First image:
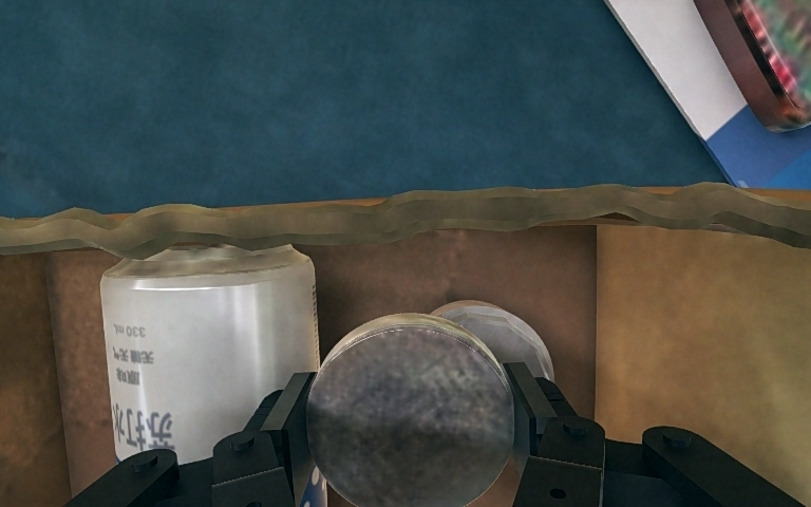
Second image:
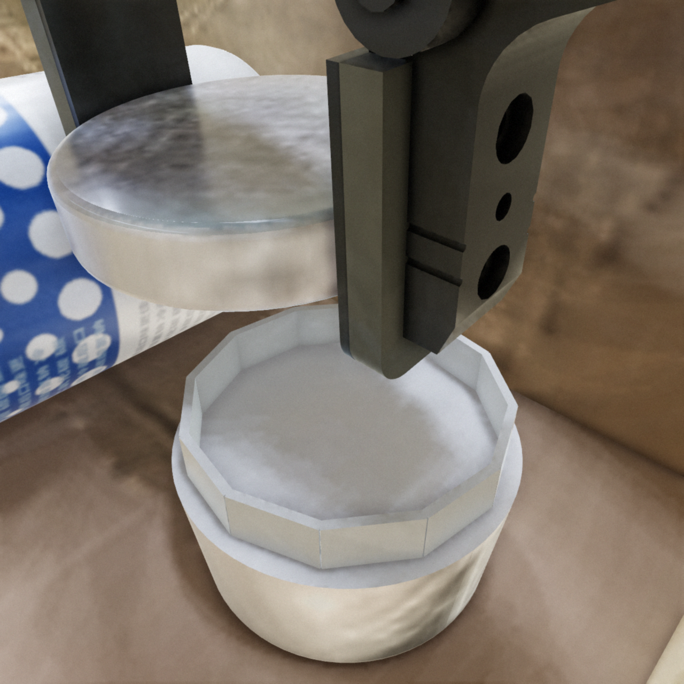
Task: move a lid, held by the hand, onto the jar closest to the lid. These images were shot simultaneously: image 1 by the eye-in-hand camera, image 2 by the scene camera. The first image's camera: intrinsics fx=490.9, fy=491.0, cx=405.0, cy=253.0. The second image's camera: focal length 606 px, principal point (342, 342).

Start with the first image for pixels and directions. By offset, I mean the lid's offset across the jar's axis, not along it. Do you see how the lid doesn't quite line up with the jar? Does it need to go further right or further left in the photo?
It needs to go further right.
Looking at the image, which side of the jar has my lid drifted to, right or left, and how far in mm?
Left, 21.5 mm
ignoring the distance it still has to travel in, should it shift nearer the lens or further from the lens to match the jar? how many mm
further from the lens, 7.0 mm
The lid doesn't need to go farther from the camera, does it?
Yes, it does.
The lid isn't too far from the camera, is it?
No, it isn't.
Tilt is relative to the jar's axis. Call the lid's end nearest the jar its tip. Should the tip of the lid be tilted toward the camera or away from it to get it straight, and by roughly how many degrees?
Away from the camera, 3.9°
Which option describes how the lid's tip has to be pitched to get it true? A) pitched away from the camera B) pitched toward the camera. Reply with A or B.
A
